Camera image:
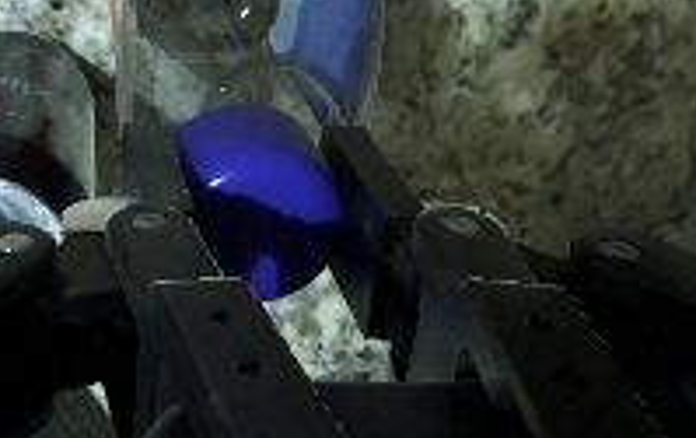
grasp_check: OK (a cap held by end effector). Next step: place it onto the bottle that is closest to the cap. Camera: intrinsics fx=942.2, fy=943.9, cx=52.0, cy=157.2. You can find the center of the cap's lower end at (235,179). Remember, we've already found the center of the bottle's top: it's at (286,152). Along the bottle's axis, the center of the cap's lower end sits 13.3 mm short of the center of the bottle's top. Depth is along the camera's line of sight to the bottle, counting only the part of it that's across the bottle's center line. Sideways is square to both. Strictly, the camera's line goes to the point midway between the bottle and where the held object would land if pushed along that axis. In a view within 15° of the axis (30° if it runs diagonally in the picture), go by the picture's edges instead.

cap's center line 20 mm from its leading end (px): (258,240)
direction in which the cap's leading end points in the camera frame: [-0.02, -0.48, 0.88]
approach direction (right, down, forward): [0.03, -0.41, 0.91]
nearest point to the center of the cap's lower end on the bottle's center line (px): (300,181)
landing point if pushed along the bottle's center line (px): (225,150)

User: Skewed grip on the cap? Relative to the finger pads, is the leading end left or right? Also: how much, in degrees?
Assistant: left, 1°

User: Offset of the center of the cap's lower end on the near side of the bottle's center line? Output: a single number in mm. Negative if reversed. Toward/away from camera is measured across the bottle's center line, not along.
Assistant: 5.1

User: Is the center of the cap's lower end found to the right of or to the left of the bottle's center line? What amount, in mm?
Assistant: left, 10.6 mm

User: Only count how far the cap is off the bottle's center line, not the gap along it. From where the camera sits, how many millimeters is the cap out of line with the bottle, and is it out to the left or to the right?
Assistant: 10.6 mm, to the left
